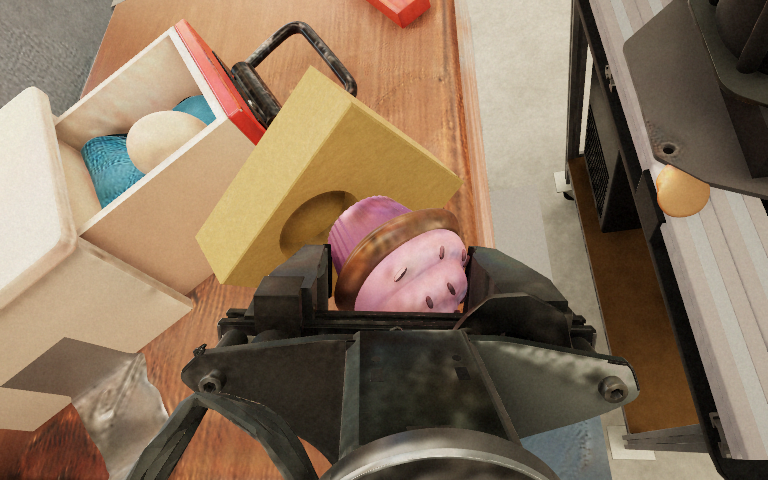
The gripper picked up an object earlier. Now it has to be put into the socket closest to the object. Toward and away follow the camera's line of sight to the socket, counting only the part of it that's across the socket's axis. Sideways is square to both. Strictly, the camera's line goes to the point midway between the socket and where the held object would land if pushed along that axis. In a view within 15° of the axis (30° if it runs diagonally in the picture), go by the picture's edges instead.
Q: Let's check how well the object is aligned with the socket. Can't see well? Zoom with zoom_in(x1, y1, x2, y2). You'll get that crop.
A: zoom_in(190, 50, 560, 420)
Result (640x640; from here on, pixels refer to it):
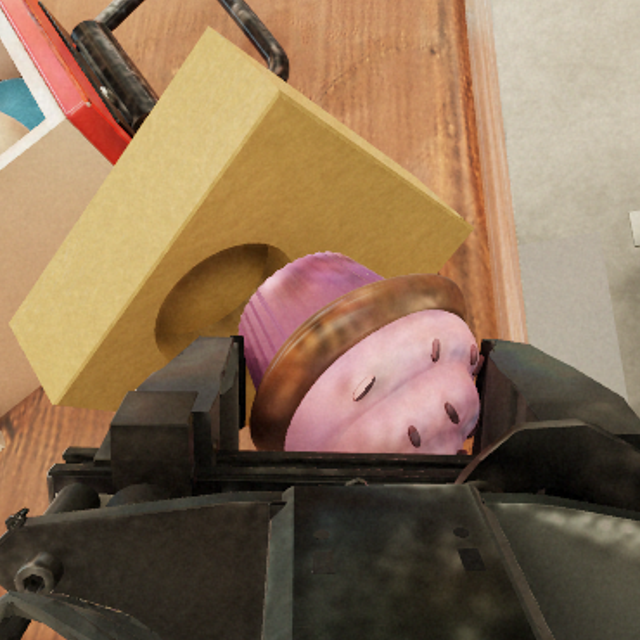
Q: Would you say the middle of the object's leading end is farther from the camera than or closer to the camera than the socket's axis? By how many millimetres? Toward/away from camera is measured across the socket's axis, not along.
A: Closer, 14.0 mm
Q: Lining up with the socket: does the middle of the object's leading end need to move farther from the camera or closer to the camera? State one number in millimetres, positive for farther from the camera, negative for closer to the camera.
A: 14.0
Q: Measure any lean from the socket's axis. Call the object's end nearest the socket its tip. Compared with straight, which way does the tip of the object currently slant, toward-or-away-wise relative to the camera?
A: Toward the camera
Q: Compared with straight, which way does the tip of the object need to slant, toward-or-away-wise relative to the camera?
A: Away from the camera
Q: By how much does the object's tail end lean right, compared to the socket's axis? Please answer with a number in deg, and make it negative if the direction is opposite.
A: -1
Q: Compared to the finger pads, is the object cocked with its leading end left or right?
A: Left
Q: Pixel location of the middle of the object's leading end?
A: (295, 303)
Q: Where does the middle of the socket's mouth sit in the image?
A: (227, 308)
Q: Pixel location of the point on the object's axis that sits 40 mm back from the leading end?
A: (404, 436)
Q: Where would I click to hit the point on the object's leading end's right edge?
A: (350, 260)
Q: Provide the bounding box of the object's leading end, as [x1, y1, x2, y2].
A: [234, 248, 353, 354]
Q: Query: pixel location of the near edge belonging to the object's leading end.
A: (271, 269)
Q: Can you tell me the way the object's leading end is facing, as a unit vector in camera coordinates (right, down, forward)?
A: [-0.56, -0.67, 0.49]
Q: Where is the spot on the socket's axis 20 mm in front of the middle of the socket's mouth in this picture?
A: (269, 360)
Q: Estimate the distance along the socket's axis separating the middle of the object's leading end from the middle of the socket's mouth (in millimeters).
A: 21.8 mm
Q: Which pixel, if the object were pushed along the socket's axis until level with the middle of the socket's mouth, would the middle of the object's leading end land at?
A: (246, 246)
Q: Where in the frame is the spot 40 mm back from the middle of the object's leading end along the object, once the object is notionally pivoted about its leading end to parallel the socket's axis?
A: (406, 430)
